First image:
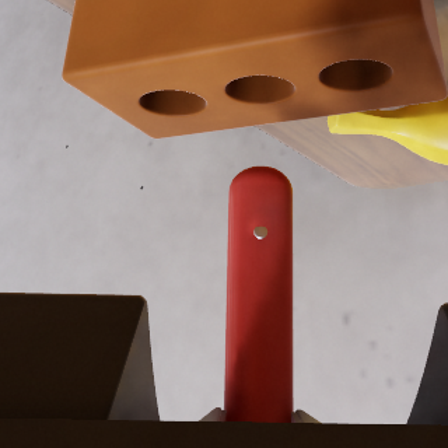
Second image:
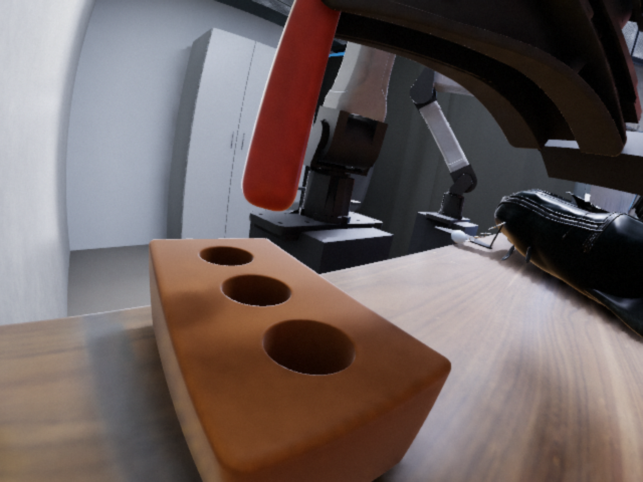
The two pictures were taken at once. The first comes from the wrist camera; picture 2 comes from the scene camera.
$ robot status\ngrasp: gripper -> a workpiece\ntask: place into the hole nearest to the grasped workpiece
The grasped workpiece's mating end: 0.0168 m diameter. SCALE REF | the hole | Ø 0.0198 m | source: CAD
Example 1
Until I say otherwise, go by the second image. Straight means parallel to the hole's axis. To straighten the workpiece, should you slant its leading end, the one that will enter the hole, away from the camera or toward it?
away

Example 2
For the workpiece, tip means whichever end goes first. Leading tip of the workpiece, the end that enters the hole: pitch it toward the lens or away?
Away

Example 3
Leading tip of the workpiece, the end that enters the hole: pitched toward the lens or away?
Toward the lens

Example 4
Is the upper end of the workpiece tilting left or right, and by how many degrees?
Right, 5.7 degrees

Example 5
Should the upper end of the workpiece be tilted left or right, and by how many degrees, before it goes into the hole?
Left, 5.7 degrees

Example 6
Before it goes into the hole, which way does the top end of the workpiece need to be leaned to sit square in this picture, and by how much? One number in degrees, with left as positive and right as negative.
5.7°
